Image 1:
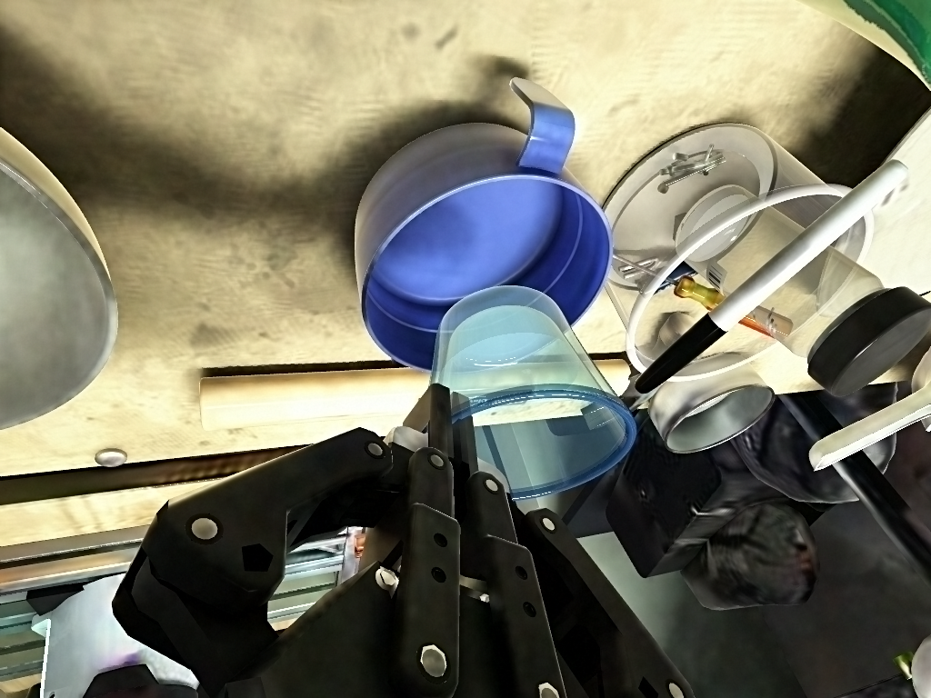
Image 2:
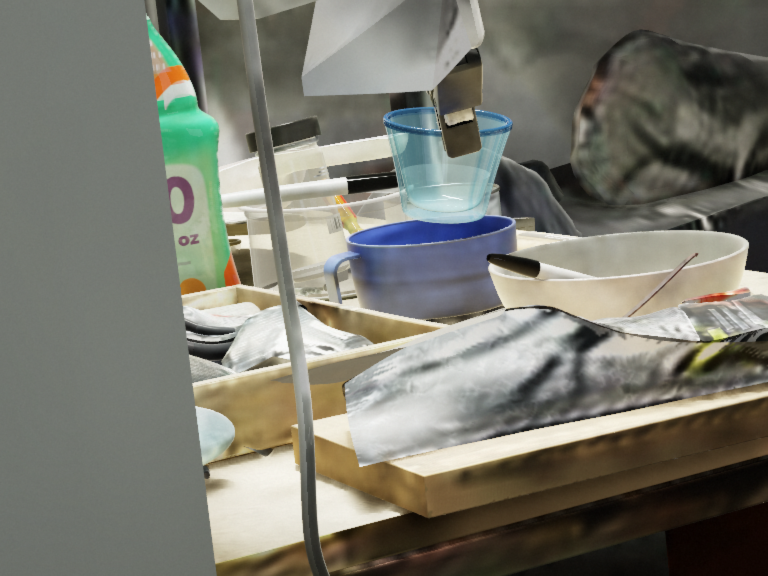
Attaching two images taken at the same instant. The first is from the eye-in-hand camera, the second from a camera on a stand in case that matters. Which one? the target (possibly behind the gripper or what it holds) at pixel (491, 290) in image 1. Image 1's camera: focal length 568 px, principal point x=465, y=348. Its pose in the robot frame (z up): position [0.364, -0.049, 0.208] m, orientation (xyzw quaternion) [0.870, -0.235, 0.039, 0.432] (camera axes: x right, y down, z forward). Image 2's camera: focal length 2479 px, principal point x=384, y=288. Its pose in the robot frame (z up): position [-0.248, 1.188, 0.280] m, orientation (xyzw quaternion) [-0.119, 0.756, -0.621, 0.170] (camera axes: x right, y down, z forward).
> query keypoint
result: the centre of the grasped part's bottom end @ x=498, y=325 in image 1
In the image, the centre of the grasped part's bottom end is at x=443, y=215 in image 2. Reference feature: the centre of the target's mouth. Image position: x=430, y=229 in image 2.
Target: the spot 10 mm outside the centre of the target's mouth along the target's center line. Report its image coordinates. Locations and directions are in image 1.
x=499, y=307
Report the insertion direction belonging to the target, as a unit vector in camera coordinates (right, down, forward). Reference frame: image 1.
[-0.27, -0.73, 0.62]
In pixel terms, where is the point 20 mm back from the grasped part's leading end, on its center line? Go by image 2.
x=445, y=184
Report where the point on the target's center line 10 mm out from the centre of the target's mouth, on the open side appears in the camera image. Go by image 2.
x=428, y=214
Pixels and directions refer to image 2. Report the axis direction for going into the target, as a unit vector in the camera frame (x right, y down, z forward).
[0.11, 0.98, 0.17]
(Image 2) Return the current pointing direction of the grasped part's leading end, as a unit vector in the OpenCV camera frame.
[-0.03, 0.97, 0.25]
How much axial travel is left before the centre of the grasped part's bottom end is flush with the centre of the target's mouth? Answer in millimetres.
6.8 mm
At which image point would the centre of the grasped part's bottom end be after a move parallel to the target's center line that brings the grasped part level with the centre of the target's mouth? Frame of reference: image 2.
x=445, y=225
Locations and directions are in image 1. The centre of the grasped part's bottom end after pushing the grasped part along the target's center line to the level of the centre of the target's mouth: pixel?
x=494, y=314
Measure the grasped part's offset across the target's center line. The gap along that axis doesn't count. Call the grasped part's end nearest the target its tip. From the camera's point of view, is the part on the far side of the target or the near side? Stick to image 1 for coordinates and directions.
The far side
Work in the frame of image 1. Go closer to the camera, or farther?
Closer.
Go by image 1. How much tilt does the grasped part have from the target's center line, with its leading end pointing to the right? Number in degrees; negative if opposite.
+9
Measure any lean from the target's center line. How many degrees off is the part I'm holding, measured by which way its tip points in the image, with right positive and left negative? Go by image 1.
9°
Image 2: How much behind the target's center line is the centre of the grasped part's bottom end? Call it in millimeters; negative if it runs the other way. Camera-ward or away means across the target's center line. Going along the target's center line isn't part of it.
+11.1
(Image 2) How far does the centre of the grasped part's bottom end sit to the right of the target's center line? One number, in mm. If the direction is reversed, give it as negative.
+9.2
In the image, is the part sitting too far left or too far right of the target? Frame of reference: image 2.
Right
